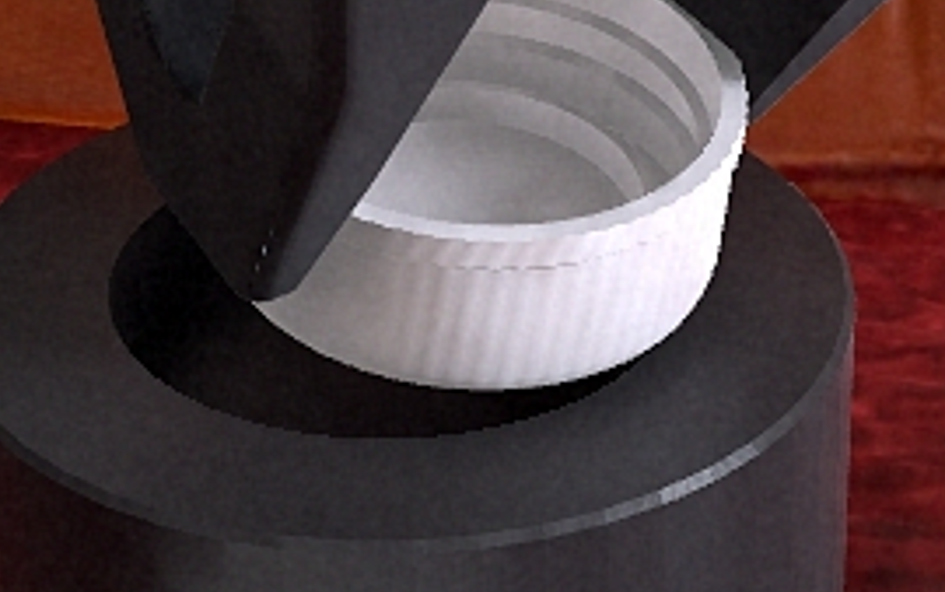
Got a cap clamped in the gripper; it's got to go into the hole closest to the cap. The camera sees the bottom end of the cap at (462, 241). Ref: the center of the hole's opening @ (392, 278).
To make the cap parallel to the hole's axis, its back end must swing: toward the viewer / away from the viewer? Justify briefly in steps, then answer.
If it were straight, the cap would be seen about 59° from end-on
It's seen about 52° from end-on
Its back end leans 59 - 52 = 7° toward the viewer, so its bottom points away from the viewer
Answer: Away

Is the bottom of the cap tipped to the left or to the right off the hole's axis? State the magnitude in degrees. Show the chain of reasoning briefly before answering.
Bottom at (462, 241)
10 mm back along its center line: (473, 120)
If it were straight, that would be at (460, 109)
The difference has a component of 12.7 px to the right
At about 15.32 px/mm, that's 12.7 / 15.32 = 0.8 mm
Its back end leans asin(0.8 / 10) = 5° that way, so its bottom points to the left
Answer: 5 degrees left

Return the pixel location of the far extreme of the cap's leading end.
(459, 96)

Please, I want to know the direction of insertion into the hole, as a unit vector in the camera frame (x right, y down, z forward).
[0.05, 0.88, 0.47]

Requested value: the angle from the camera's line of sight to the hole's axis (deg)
59

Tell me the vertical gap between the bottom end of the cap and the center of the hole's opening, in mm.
3.0

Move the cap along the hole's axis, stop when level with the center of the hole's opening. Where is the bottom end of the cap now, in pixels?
(463, 279)
